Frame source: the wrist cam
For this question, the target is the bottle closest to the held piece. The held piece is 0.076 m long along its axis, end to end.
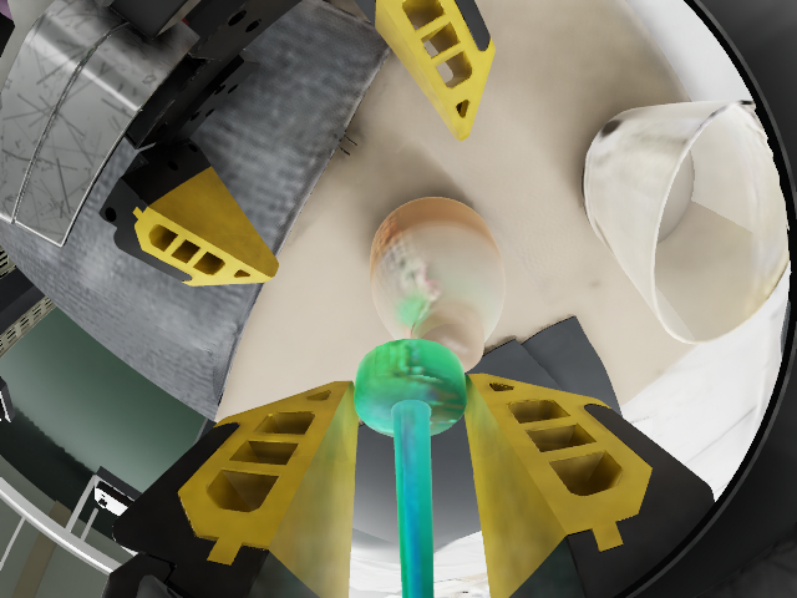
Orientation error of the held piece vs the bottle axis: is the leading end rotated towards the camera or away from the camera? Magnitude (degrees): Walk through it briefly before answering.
Leading end at (410,377)
50 mm back along its center line: (413,545)
If it were straight, that would be at (412,541)
The difference has a component of 5.5 px away from the camera
At about 1.58 px/mm, that's 5.5 / 1.58 = 3.5 mm
Its tail end leans asin(3.5 / 50) = 4° that way, so its leading end points towards the camera
So: 4° towards
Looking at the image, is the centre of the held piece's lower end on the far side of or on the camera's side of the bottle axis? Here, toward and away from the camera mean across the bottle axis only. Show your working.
Leading end at (410,377), bottle at (450,351)
Gap along the axis ≈ 19.4 mm
Pushed straight on, it lands at (409,338)
Its miss has a component of 17.7 px towards the camera
Scale that way ≈ 2.27 px/mm
Offset = 17.7 / 2.27 = 7.8 mm
So: camera's side
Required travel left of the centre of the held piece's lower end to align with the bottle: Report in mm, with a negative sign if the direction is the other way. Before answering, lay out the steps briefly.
Leading end at (410,377), bottle at (450,351)
Gap along the axis ≈ 19.4 mm
Pushed straight on, it lands at (409,338)
Its miss has a component of 39.4 px left
Scale that way ≈ 2.9 px/mm
Offset = 39.4 / 2.9 = 13.6 mm
So: -13.6
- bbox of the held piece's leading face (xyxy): [356, 336, 464, 409]
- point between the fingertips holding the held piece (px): (410,393)
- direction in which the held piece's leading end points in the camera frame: [0.01, -0.57, 0.82]
